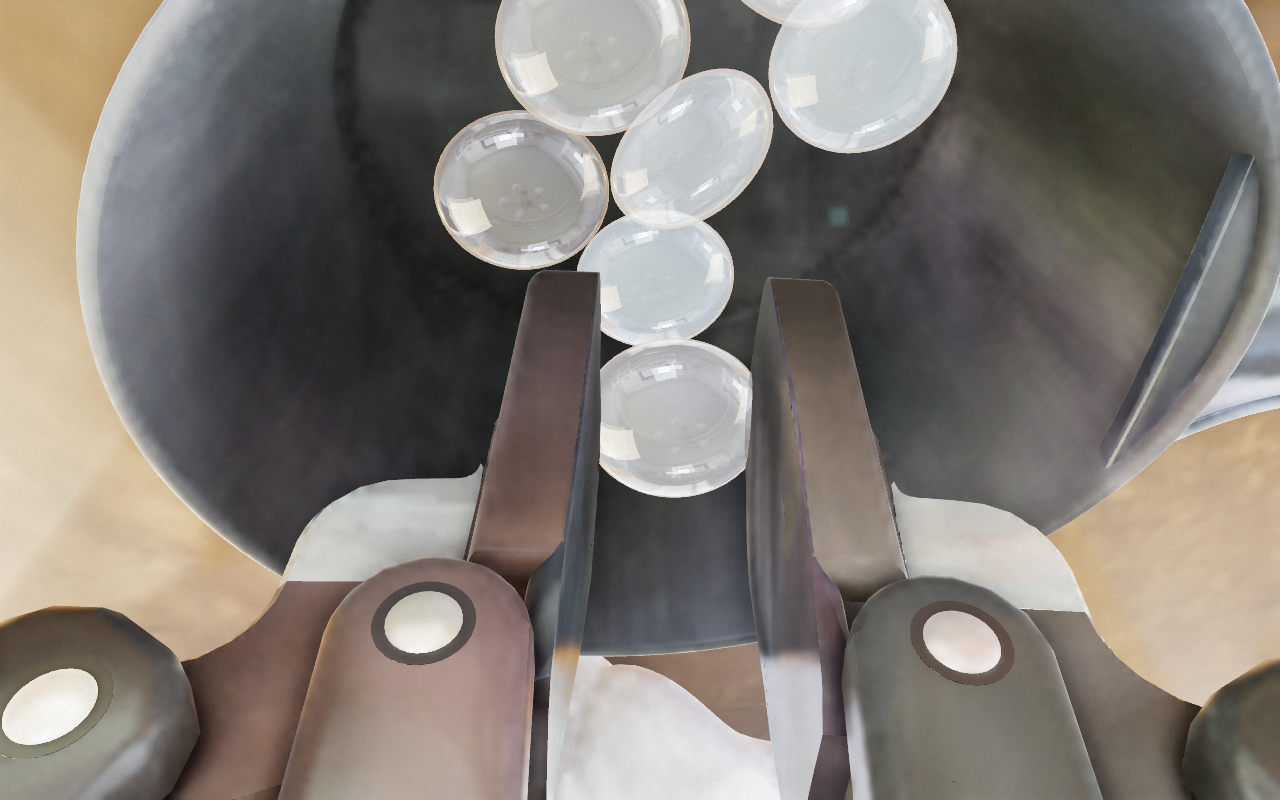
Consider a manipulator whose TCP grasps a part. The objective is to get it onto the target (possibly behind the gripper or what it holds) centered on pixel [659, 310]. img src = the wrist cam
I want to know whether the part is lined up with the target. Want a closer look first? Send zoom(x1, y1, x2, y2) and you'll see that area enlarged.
zoom(510, 210, 830, 530)
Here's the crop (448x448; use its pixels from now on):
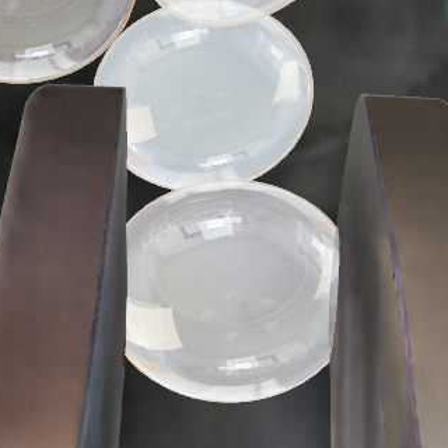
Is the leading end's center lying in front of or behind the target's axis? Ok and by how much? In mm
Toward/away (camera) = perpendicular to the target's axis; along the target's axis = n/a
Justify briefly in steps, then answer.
Leading end at (229, 265), target at (209, 140)
Gap along the axis ≈ 14.5 mm
Pushed straight on, it lands at (210, 141)
Its miss has a component of 1.1 px away from the viewer
Scale that way ≈ 9.01 px/mm
Offset = 1.1 / 9.01 = 0.1 mm
So: Behind, 0.1 mm
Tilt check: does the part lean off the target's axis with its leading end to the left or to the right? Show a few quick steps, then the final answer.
Leading end at (229, 265)
10 mm back along its center line: (230, 352)
If it were straight, that would be at (244, 366)
The difference has a component of 12.4 px to the left
At about 14.1 px/mm, that's 12.4 / 14.1 = 0.9 mm
Its back end leans asin(0.9 / 10) = 5° that way, so its leading end points to the right
So: Right
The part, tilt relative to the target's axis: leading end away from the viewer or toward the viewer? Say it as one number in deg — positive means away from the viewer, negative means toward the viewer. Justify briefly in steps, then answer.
Leading end at (229, 265)
10 mm back along its center line: (230, 352)
If it were straight, that would be at (244, 366)
The difference has a component of 14.2 px toward the viewer
At about 8.99 px/mm, that's 14.2 / 8.99 = 1.6 mm
Its back end leans asin(1.6 / 10) = 9° that way, so its leading end points away from the viewer
So: 9
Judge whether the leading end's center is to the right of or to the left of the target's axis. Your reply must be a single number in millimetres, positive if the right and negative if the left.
0.0
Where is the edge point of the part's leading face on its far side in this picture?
(241, 353)
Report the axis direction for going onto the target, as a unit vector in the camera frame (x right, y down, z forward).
[-0.09, -0.72, 0.69]
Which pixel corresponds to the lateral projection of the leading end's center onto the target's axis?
(228, 264)
